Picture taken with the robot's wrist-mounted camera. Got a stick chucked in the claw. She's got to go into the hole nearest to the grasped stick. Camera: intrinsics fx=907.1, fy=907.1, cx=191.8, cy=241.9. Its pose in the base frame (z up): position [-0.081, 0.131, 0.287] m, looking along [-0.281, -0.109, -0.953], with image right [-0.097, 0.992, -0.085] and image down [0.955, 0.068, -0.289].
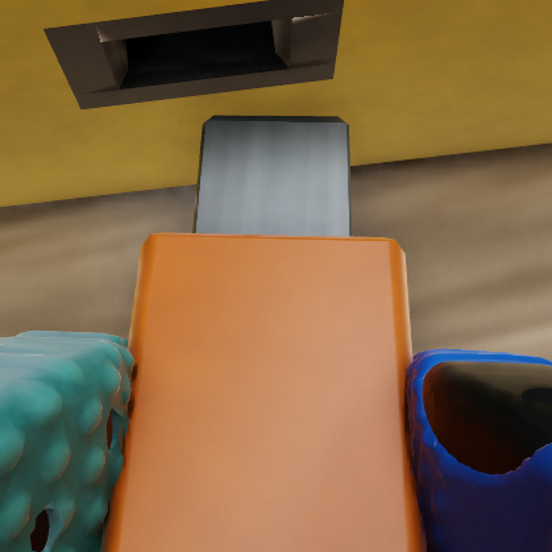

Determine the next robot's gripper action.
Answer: Swing the stick's tail end 8° right and 19° to the far side, pivoting on its leading end. Shift the stick 6 mm left and 4 mm to the near side. Then push it straight in.
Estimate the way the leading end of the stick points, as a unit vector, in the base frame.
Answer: [-0.95, -0.04, -0.32]
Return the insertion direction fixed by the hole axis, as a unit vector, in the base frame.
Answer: [-0.98, -0.19, 0.00]
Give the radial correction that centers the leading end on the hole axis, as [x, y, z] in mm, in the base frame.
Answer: [1.1, -5.7, 4.3]
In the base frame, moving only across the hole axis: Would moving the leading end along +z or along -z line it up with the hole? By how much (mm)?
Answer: +z, 4 mm
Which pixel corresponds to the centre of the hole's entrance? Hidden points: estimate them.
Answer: [199, 55]
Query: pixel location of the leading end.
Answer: [275, 130]
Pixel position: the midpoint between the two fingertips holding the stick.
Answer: [268, 414]
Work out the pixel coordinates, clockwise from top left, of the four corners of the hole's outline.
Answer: [109, 44], [285, 22], [283, 66], [123, 86]
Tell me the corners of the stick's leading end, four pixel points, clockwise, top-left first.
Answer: [203, 108], [348, 109], [344, 151], [206, 150]
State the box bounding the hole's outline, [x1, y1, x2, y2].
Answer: [109, 22, 285, 86]
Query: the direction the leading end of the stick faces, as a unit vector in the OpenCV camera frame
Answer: [0.08, -0.81, 0.58]
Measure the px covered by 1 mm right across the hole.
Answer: 11.5
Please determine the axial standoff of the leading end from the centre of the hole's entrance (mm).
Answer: 6 mm
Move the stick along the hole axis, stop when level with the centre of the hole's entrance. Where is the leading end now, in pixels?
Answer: [267, 70]
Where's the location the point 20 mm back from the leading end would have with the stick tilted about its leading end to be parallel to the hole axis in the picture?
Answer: [304, 352]
